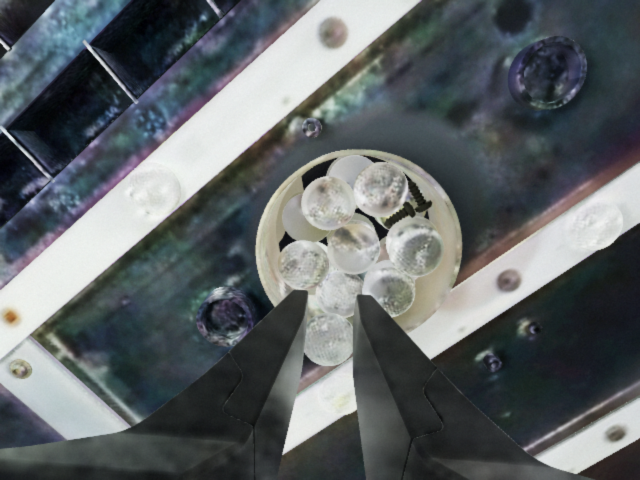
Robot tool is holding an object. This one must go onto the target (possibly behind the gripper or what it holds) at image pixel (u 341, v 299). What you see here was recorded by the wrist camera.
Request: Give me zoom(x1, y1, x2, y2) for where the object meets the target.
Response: zoom(230, 230, 390, 390)
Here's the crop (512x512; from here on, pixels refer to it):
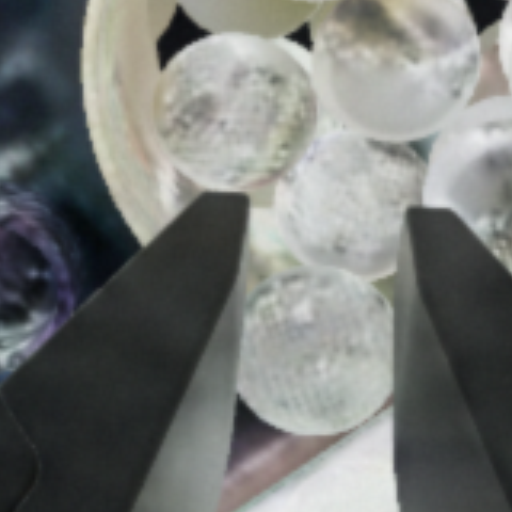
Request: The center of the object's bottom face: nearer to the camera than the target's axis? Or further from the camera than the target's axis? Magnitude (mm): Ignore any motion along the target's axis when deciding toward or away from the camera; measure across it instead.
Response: further, 8.0 mm
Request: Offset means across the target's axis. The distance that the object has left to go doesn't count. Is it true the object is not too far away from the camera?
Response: No
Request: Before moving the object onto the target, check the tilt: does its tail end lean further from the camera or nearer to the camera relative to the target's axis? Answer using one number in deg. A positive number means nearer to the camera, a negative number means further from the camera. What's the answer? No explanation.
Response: 7
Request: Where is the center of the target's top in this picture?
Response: (357, 221)
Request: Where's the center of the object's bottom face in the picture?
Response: (314, 346)
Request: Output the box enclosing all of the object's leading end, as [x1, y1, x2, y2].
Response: [226, 261, 402, 428]
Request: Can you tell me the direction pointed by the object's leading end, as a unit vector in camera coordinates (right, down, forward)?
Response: [0.01, -0.17, 0.99]
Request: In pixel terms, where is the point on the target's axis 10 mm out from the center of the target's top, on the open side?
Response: (363, 270)
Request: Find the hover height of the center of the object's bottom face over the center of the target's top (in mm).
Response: 8.2 mm
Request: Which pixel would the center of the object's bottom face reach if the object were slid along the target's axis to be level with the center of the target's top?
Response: (313, 301)
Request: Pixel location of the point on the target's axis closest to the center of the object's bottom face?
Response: (361, 261)
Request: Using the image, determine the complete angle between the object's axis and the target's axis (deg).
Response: 7°
